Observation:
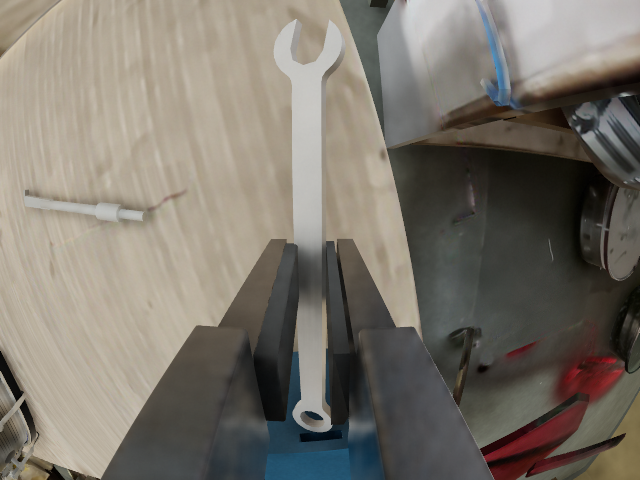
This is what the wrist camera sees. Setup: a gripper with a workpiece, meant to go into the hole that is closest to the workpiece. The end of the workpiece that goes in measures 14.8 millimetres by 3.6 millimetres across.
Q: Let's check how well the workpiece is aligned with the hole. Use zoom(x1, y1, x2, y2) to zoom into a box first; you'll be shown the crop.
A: zoom(240, 310, 390, 460)
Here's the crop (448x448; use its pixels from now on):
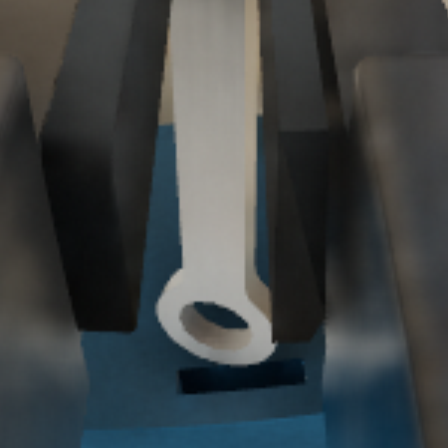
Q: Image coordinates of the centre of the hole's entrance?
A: (240, 377)
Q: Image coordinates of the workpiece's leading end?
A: (221, 352)
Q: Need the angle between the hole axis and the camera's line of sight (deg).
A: 39
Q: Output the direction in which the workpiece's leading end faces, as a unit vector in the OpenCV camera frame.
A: [0.01, 0.96, 0.27]
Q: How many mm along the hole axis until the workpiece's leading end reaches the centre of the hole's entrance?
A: 1 mm
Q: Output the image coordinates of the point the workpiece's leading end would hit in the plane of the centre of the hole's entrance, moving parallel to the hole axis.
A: (223, 358)
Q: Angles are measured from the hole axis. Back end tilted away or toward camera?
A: toward
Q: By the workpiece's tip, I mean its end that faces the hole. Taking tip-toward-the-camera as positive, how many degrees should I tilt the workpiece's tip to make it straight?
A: 4 degrees
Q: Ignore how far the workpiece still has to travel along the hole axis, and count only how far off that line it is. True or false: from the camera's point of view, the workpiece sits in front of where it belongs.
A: False
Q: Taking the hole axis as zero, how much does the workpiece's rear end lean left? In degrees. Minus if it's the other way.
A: -5
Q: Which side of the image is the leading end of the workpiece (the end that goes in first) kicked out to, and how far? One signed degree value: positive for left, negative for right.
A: 5°
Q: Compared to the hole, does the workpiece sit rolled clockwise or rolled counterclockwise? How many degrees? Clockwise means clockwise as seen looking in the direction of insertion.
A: 21° clockwise
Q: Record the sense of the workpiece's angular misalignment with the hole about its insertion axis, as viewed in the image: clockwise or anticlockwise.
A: clockwise
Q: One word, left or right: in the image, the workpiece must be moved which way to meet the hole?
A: right
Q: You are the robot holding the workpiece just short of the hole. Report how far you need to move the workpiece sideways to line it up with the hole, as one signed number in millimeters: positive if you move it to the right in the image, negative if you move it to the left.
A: +2 mm
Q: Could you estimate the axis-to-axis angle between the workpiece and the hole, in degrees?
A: 6
